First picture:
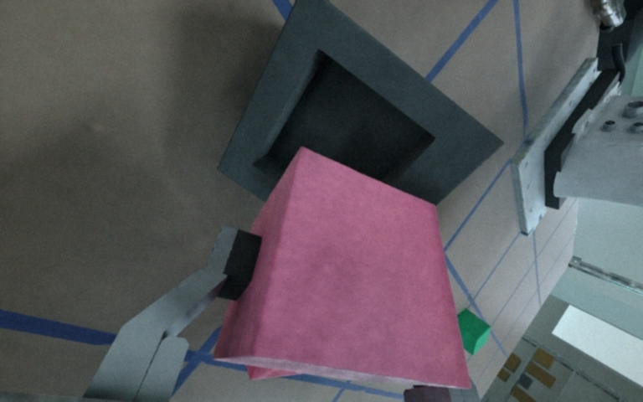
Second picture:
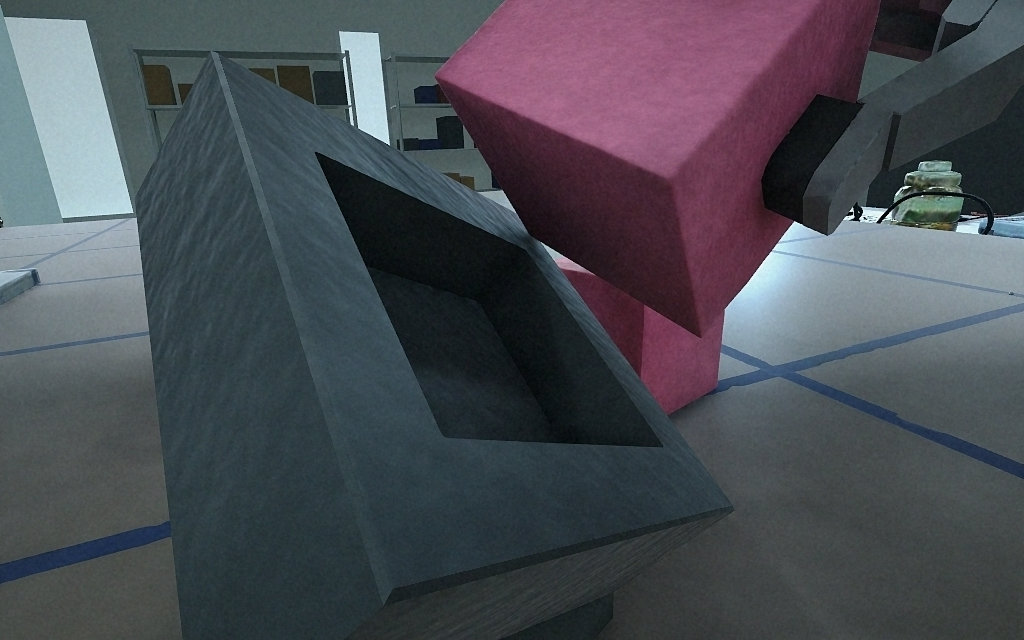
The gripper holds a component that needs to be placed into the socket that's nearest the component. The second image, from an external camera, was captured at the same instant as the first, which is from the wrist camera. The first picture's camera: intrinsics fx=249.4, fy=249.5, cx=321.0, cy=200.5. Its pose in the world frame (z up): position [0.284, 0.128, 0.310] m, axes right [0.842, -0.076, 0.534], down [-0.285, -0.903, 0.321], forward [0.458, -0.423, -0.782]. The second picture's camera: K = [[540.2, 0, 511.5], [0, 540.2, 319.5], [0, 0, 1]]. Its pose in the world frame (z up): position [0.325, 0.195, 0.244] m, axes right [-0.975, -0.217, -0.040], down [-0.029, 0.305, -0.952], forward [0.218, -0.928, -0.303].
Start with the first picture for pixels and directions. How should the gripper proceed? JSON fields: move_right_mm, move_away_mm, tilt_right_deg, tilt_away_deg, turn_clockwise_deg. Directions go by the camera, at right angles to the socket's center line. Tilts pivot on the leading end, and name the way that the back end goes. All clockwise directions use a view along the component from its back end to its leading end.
{"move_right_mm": -10.1, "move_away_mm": -20.3, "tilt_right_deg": -13, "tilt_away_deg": -25, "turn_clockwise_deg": 3}
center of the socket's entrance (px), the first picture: (335, 152)
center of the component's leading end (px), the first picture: (334, 213)
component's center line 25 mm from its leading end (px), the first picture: (329, 267)
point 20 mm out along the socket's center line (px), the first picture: (327, 165)
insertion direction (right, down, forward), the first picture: [0.19, -0.43, 0.88]
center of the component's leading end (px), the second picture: (576, 218)
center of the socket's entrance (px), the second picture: (500, 308)
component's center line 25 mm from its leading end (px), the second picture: (646, 135)
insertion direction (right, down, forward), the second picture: [-0.64, 0.67, 0.37]
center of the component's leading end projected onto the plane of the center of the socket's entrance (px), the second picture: (520, 277)
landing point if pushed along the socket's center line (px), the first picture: (339, 196)
